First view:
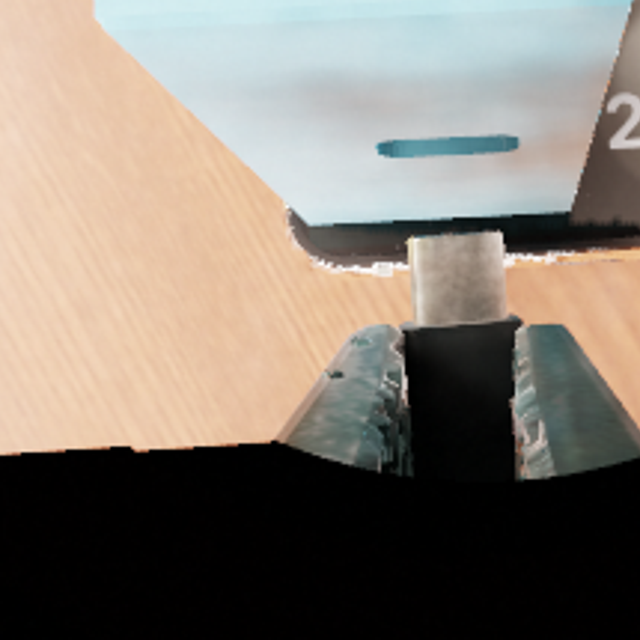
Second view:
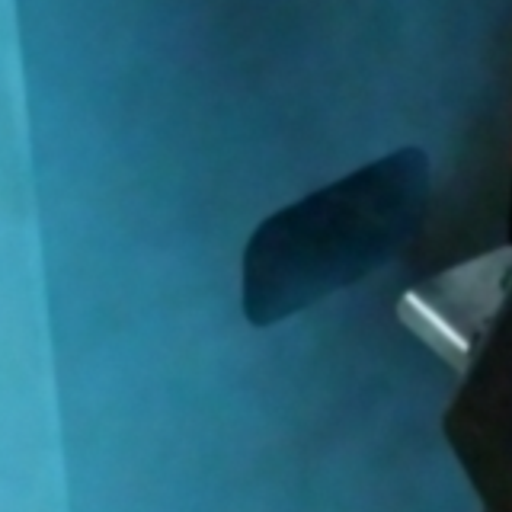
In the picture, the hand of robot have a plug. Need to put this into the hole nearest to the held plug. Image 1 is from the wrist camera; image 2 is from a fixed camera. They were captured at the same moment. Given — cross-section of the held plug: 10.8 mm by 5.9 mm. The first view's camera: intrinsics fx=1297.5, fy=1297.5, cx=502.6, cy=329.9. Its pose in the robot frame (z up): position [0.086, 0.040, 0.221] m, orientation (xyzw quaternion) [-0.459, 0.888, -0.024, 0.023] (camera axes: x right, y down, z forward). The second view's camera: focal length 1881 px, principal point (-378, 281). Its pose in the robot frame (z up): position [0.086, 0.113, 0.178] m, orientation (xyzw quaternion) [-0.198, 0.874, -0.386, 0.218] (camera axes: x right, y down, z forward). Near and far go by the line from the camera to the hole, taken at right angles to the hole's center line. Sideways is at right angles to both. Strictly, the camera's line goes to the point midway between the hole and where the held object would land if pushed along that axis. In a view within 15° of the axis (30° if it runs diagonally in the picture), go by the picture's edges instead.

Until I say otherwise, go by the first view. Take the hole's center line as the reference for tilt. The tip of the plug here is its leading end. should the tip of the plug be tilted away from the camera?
yes
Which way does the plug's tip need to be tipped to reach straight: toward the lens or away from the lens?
Away from the lens, by 12°.
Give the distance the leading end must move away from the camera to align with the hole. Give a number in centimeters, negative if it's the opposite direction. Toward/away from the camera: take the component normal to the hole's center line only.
0.20
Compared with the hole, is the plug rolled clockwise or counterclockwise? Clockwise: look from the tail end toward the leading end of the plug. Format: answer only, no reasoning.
clockwise
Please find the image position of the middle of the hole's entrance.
(448, 146)
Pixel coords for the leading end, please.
(455, 234)
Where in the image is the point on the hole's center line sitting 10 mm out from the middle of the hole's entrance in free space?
(453, 260)
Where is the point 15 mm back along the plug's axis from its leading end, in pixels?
(466, 406)
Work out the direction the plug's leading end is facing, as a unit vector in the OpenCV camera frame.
[-0.06, -0.99, -0.15]
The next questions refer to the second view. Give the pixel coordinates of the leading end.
(455, 278)
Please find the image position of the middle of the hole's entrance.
(336, 237)
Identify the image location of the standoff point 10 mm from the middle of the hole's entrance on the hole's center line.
(479, 330)
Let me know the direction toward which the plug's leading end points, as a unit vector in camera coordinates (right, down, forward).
[-0.47, -0.63, 0.62]
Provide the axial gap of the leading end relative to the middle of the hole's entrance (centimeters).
0.80
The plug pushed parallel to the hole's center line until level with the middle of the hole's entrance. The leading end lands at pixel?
(341, 205)
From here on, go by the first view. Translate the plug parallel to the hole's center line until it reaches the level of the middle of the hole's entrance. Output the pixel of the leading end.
(450, 141)
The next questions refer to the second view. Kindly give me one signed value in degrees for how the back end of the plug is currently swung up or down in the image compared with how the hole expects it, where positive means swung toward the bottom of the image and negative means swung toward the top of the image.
+7°
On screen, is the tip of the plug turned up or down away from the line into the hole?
up
